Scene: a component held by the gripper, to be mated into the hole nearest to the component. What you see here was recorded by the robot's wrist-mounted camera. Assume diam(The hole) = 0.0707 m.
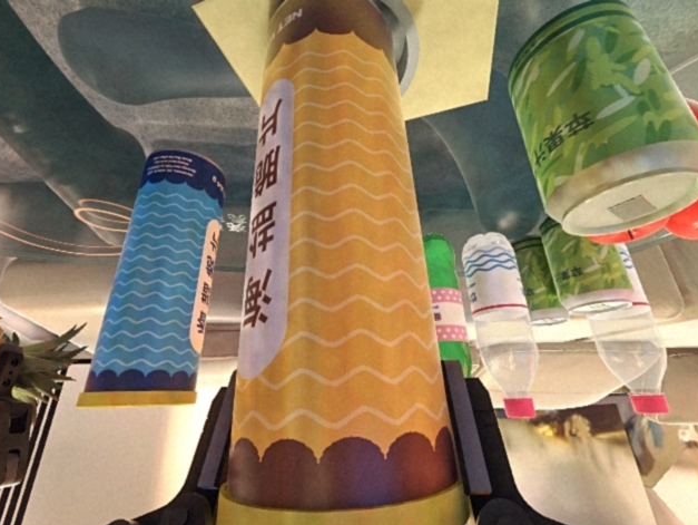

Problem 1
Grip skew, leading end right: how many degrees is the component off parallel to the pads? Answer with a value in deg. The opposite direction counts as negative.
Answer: -1
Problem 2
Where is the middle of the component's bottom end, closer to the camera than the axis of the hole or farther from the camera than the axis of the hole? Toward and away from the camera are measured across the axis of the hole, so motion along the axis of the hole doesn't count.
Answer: Closer
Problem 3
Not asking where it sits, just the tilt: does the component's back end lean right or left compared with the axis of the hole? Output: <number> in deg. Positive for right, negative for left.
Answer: 1
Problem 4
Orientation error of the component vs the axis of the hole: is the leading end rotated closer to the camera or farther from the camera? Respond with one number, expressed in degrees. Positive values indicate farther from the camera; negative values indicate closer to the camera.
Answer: 1
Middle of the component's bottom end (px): [330, 58]
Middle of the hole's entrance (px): [344, 64]
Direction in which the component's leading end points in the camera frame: [-0.04, -0.92, 0.39]
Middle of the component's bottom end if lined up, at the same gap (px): [344, 67]
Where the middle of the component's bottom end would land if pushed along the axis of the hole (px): [330, 55]
